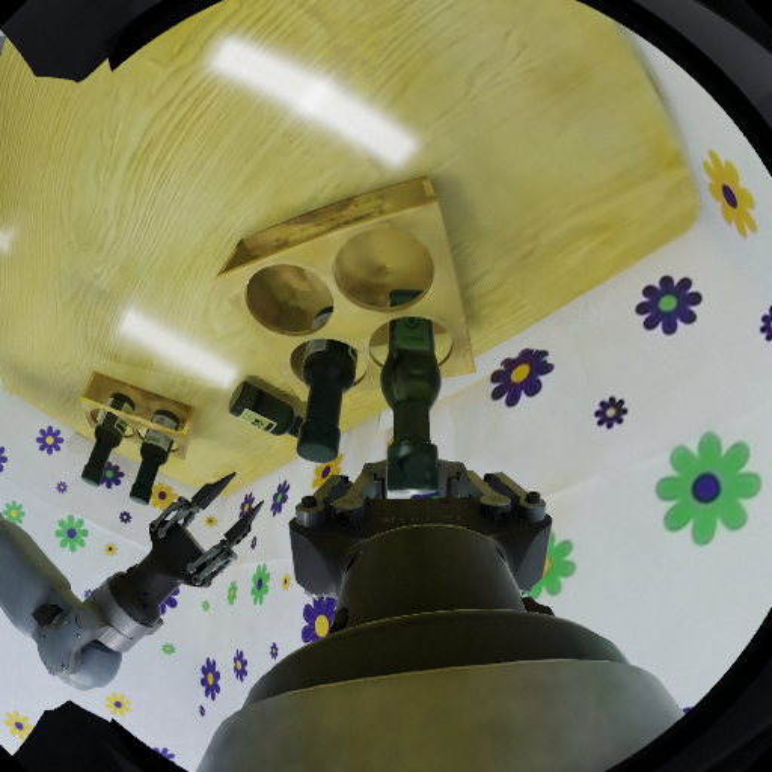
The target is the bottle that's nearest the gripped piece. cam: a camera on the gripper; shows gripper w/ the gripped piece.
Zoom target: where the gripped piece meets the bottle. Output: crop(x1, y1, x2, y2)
crop(360, 380, 520, 540)
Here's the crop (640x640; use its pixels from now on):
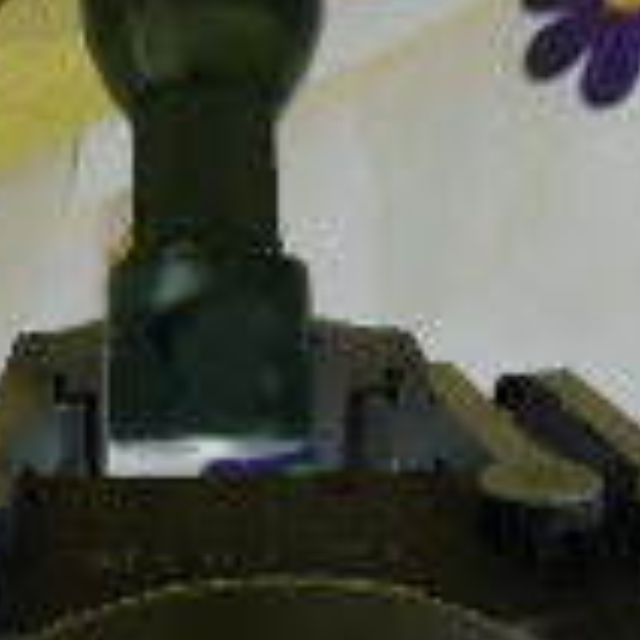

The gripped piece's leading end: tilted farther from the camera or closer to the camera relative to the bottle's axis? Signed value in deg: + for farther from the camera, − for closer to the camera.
-15

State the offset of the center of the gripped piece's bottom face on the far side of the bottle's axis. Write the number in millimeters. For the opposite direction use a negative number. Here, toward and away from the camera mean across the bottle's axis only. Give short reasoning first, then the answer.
Leading end at [208, 265], bottle at [209, 254]
Gap along the axis ≈ 10.8 mm
Pushed straight on, it lands at [207, 206]
Its miss has a component of 48.0 px closer to the camera
Scale that way ≈ 3.12 px/mm
Offset = 48.0 / 3.12 = 15.4 mm
Answer: -15.4
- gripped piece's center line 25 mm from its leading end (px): [210, 425]
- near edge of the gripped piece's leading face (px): [207, 239]
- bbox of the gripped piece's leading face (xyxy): [107, 239, 308, 287]
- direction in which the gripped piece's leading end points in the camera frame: [0.01, -0.92, 0.40]
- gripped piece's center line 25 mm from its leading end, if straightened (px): [211, 413]
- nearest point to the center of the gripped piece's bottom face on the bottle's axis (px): [210, 311]
